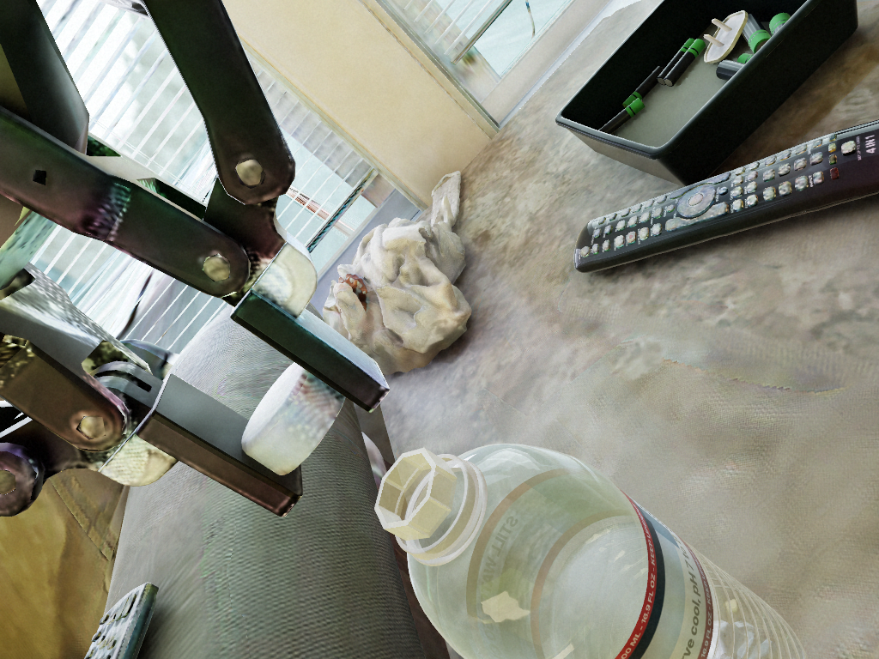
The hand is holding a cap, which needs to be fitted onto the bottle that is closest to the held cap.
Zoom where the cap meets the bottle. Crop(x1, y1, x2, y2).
crop(230, 360, 460, 590)
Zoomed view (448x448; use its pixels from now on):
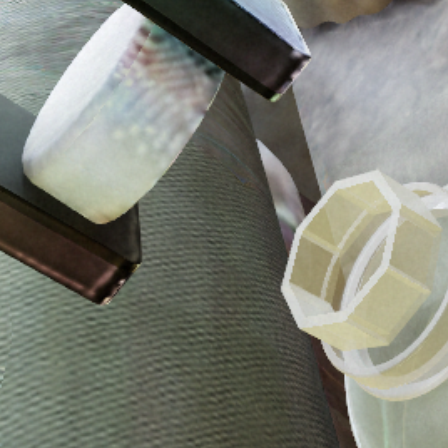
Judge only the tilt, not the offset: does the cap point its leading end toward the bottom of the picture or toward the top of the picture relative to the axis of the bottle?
Down
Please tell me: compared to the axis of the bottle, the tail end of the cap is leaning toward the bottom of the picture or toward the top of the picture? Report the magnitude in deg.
3 degrees up
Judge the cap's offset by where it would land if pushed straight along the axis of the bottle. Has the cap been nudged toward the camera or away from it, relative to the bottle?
Away from it
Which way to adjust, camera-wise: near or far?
Near.
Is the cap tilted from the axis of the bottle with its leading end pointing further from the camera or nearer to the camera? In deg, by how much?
9 degrees nearer
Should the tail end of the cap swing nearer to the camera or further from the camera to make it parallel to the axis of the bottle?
Nearer
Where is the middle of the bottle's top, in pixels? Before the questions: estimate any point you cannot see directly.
(339, 247)
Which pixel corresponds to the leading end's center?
(161, 124)
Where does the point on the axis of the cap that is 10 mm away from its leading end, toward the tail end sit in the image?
(92, 78)
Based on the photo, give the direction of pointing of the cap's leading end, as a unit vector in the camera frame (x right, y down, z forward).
[0.73, 0.59, 0.34]
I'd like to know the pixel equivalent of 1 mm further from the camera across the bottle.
4.6
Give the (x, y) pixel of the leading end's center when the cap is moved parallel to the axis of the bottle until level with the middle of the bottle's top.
(326, 220)
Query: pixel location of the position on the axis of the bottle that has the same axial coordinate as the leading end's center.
(169, 150)
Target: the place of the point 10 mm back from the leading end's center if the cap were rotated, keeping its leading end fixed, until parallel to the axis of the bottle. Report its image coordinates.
(93, 84)
